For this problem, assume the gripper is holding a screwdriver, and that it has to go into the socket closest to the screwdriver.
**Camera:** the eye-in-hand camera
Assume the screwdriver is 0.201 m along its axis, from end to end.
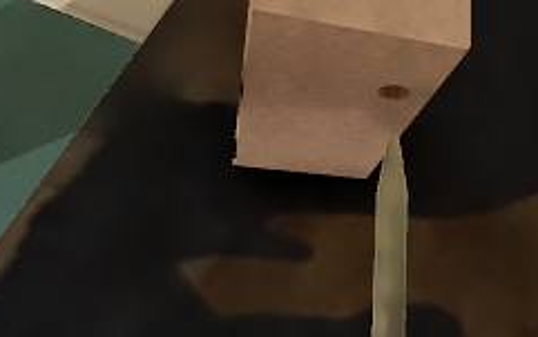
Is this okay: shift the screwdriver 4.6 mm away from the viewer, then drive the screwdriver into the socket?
Yes. It's already straight, so go ahead.
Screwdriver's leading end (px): [393, 135]
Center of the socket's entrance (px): [394, 92]
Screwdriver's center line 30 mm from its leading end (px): [391, 284]
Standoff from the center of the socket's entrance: 11.8 mm
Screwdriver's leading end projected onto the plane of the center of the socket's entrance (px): [395, 83]
